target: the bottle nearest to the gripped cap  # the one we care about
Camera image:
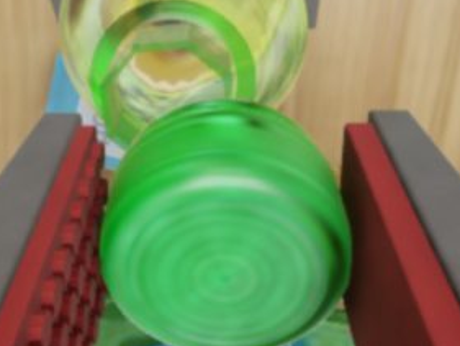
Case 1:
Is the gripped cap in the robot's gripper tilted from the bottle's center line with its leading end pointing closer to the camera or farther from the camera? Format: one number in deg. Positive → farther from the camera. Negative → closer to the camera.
-10

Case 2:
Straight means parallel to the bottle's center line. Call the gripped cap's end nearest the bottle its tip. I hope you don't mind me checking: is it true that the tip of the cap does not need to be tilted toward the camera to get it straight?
Yes

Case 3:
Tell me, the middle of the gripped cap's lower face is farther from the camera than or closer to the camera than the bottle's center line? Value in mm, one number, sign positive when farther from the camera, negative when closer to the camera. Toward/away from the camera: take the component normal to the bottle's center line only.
2.1

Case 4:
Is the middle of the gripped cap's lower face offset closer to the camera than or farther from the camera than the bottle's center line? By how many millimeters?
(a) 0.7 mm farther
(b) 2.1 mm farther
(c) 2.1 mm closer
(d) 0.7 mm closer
b
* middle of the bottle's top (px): (167, 106)
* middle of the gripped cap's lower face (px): (222, 185)
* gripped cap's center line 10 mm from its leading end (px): (223, 235)
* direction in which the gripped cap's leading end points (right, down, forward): [0.06, -0.45, 0.89]
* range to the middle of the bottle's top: 11.1 cm
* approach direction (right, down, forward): [0.06, -0.28, 0.96]
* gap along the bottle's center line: 24.1 mm
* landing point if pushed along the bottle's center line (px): (220, 122)
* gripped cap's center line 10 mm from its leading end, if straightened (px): (223, 223)
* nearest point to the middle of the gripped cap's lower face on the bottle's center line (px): (155, 165)
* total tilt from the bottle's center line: 10°
